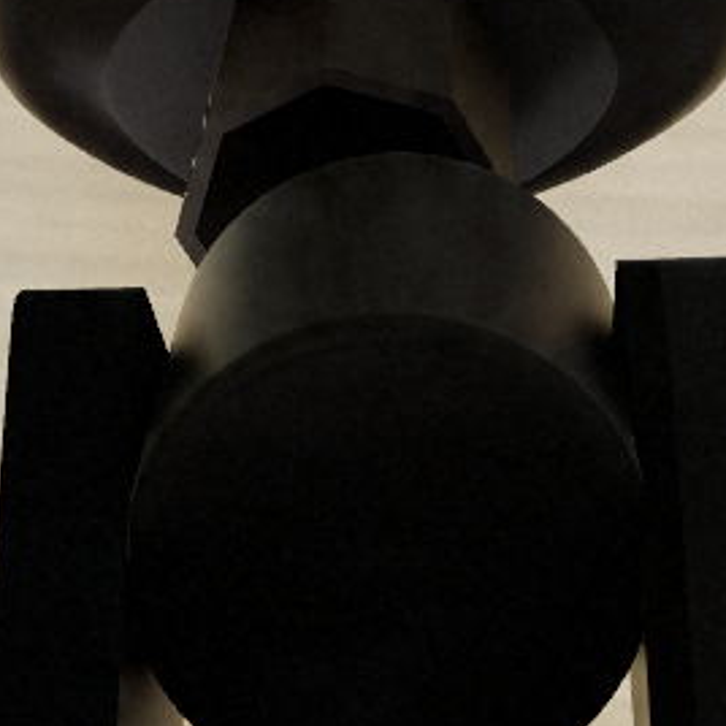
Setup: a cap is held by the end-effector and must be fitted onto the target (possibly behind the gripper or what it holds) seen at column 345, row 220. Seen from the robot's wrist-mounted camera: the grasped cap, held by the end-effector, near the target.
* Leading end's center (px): (397, 368)
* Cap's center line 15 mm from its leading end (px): (393, 472)
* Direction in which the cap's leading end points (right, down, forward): [0.01, -0.23, 0.97]
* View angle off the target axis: 29 degrees
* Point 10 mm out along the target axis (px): (338, 290)

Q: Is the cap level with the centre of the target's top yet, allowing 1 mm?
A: No
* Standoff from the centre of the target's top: 16.4 mm
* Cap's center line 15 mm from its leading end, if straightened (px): (390, 506)

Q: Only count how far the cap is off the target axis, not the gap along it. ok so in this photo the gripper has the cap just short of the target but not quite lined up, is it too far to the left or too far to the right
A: too far to the right

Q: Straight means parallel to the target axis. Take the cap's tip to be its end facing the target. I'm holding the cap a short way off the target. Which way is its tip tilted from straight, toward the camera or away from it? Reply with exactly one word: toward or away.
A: away

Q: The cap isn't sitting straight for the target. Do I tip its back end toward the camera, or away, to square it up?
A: Away

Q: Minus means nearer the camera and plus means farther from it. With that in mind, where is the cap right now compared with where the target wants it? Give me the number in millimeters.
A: +1.8 mm

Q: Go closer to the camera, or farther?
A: Closer.
